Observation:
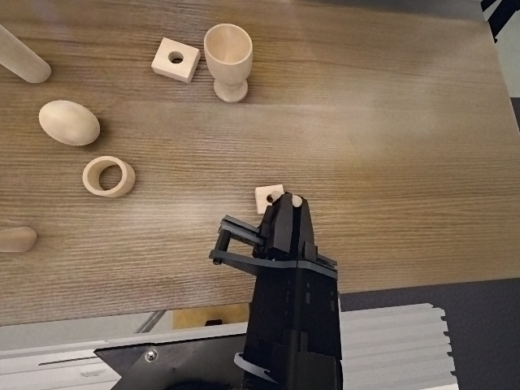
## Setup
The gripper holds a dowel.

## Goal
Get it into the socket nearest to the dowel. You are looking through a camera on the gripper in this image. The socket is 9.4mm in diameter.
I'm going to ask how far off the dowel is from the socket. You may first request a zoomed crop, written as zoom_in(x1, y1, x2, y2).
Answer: zoom_in(220, 140, 320, 240)
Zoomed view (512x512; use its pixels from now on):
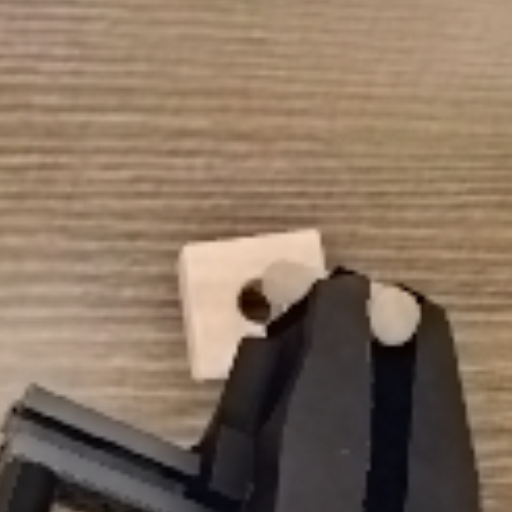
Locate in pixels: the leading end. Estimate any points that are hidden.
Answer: [281, 280]
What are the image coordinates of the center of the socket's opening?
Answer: [261, 300]
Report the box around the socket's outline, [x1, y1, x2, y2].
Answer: [238, 277, 284, 323]
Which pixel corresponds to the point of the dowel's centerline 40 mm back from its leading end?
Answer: [368, 305]
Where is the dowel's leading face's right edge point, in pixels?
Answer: [301, 281]
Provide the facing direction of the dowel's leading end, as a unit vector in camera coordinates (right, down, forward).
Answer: [-0.28, -0.10, 0.96]
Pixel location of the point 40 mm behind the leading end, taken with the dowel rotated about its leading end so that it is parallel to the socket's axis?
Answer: [329, 242]
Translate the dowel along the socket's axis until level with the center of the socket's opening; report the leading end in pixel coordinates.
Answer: [277, 284]
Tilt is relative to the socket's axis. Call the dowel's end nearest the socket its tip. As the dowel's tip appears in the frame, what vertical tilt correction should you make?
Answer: Tip tilted down
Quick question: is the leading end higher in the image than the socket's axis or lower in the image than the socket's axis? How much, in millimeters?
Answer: Higher, 4 mm
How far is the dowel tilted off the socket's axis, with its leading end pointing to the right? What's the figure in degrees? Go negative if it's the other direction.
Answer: -10
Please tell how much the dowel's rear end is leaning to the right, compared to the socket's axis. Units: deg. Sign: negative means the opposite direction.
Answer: +10
